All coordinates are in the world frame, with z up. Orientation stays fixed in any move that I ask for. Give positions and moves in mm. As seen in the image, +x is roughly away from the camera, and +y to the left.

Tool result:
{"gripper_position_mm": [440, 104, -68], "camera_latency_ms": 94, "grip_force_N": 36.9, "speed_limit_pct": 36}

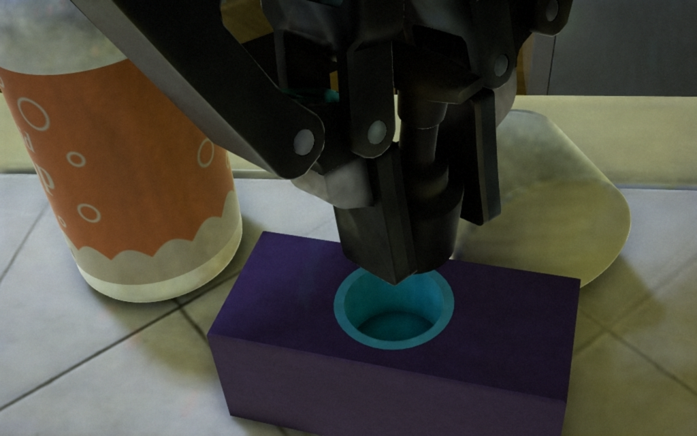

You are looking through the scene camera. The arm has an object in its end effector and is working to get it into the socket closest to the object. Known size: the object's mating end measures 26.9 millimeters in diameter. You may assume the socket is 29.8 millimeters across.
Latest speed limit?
36%
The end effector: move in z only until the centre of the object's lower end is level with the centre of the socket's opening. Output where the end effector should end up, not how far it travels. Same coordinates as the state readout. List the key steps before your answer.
Now at [440, 104, -68]
Move by [0, 0, -28]
x: 440 + 0 = 440
y: 104 + 0 = 104
z: -68 - 28 = -96
=> [440, 104, -96]
